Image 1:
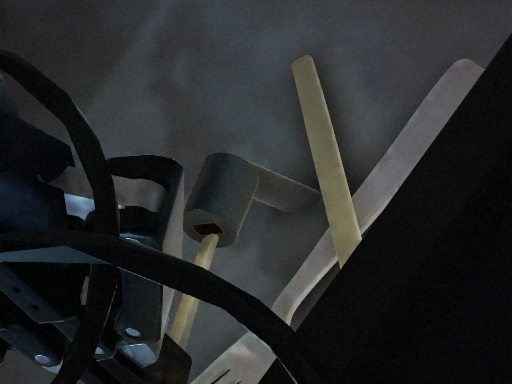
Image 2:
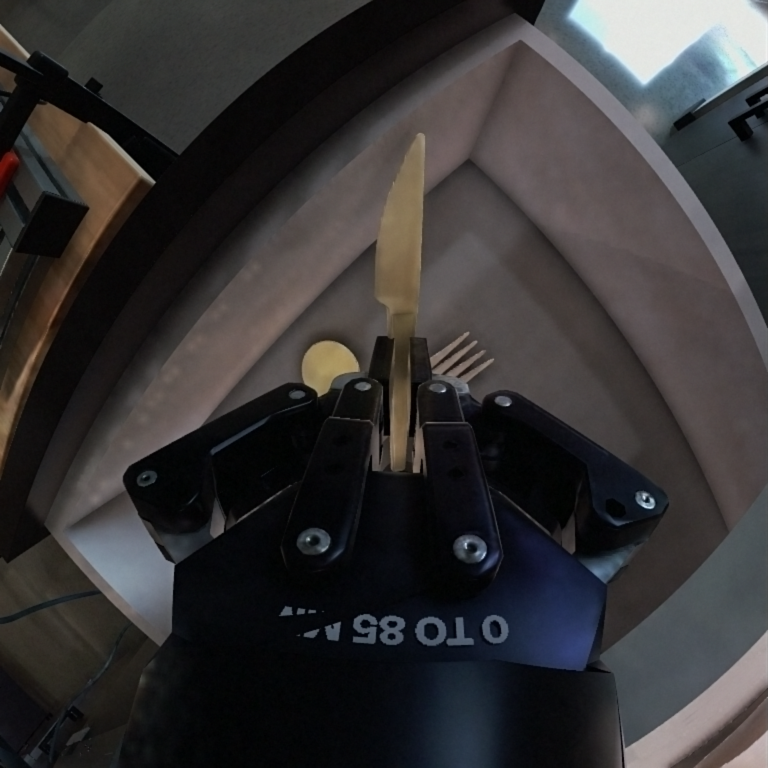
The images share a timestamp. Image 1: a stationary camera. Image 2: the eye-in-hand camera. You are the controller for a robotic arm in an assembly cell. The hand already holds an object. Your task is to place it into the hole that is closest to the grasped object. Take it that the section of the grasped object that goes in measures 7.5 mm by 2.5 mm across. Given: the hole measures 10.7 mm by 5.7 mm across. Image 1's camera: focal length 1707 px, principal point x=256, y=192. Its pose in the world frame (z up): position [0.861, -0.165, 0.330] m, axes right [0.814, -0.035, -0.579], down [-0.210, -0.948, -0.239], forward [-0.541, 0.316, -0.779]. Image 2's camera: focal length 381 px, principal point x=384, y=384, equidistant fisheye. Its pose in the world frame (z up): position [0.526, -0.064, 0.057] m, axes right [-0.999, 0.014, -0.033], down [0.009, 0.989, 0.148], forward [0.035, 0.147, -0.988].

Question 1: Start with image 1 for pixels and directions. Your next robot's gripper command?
Tilt the object's back end 3° left and 3° away from the camera, pivoting on its leading end. Turn it 18° clockwise, as seen from its back end. Shift the object 2.1 mm left and 2.2 mm away from the camera. Then push it straight in.
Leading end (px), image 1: x=211, y=236
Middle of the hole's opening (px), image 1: x=207, y=229
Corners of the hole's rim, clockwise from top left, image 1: x=191, y=225, x=216, y=222, x=224, y=233, x=199, y=235
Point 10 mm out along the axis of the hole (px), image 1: x=198, y=251
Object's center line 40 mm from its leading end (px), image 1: x=179, y=329
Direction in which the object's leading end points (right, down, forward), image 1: [0.25, -0.76, 0.61]
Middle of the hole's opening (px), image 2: x=403, y=475
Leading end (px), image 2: x=397, y=469
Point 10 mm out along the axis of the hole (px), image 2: x=405, y=461
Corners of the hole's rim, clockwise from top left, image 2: x=393, y=469, x=413, y=472, x=413, y=480, x=392, y=478
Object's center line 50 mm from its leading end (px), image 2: x=401, y=389
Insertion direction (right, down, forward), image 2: [-0.08, 0.82, 0.57]
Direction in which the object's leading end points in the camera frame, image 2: [0.00, 0.83, 0.56]
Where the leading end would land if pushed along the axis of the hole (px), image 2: x=397, y=474
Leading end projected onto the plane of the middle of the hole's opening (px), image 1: x=214, y=228

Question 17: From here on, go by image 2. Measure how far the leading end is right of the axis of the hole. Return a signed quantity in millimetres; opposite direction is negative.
-3.0

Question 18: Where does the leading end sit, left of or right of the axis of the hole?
Left
